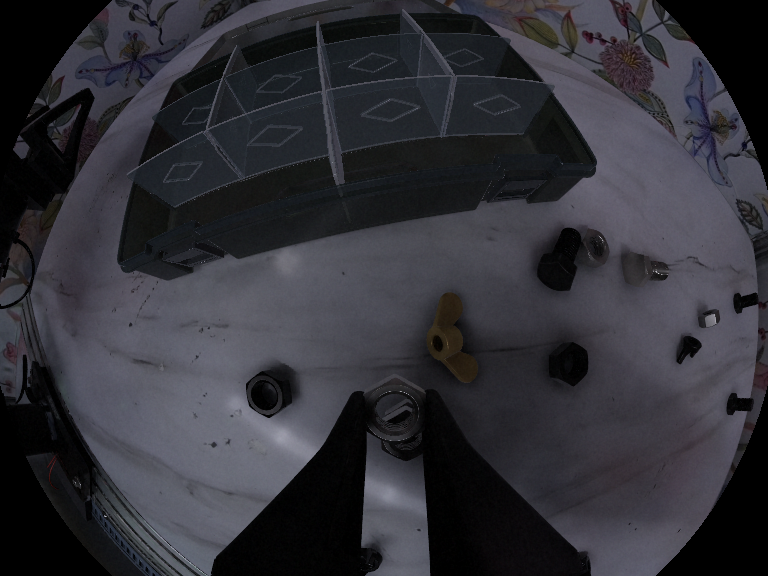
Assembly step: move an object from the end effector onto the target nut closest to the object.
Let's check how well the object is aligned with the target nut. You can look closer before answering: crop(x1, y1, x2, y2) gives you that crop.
crop(290, 270, 500, 480)
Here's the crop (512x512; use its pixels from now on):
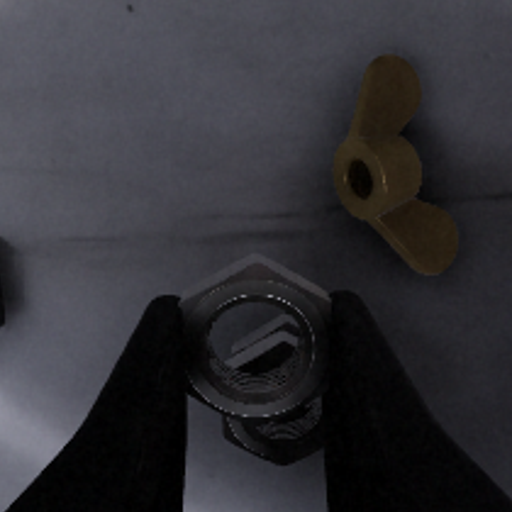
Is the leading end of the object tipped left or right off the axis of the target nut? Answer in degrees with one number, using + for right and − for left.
-1
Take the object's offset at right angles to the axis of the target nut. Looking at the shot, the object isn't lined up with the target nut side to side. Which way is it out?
Left
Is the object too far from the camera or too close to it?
Too close to the camera, by 19.5 mm.
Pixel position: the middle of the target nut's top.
(283, 407)
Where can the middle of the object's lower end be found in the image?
(254, 329)
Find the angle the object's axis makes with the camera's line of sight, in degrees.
15
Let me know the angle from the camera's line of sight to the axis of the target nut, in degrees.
19
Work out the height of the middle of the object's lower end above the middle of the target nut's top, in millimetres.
14.7
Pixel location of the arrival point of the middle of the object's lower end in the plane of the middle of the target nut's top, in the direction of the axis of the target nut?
(254, 313)
